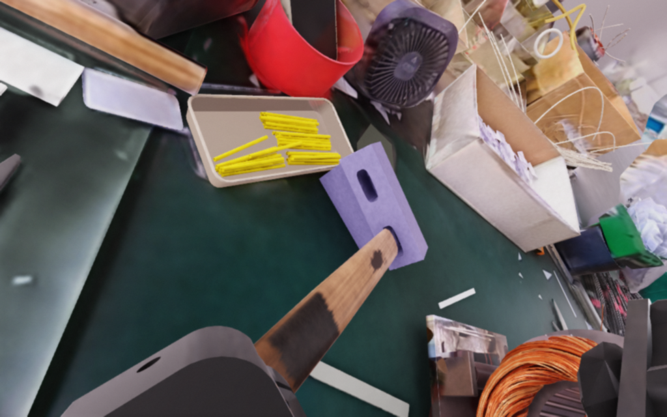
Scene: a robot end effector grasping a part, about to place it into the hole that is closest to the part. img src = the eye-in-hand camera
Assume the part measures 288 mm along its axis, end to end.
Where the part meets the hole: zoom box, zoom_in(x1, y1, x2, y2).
zoom_in(340, 200, 440, 300)
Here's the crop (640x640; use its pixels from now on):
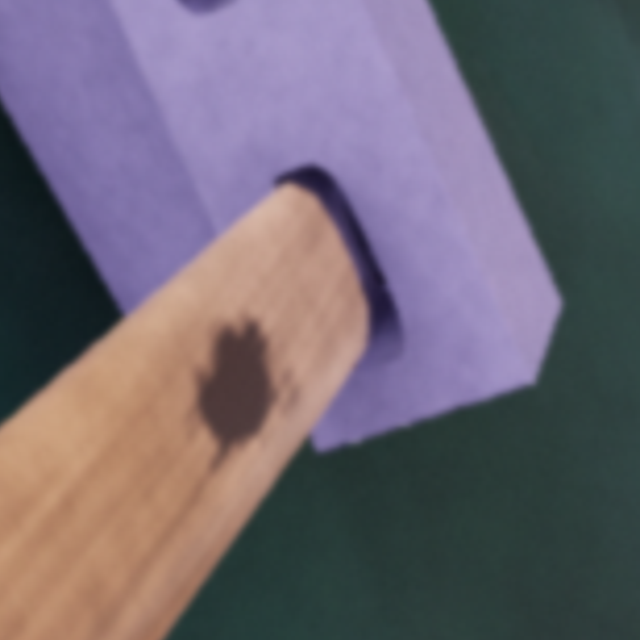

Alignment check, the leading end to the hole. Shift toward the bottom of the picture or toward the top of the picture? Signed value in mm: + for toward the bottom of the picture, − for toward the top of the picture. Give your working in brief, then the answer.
Leading end at [339, 249], hole at [337, 268]
Gap along the axis ≈ 10.1 mm
Pushed straight in, it lands at [355, 223]
Its miss has a component of 46.4 px toward the top of the picture
Scale that way ≈ 7.68 px/mm
Offset = 46.4 / 7.68 = 6.0 mm
=> +6.0

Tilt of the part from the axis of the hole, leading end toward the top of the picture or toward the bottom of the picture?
Up

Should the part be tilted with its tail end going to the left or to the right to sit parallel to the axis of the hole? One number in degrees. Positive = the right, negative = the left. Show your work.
Leading end at [339, 249]
50 mm back along its center line: [176, 428]
If it were straight, that would be at [241, 402]
The difference has a component of 66.1 px to the left
At about 9.69 px/mm, that's 66.1 / 9.69 = 6.8 mm
Its tail end leans asin(6.8 / 50) = 8° that way, so its leading end points to the right
=> +8

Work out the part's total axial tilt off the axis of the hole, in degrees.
9
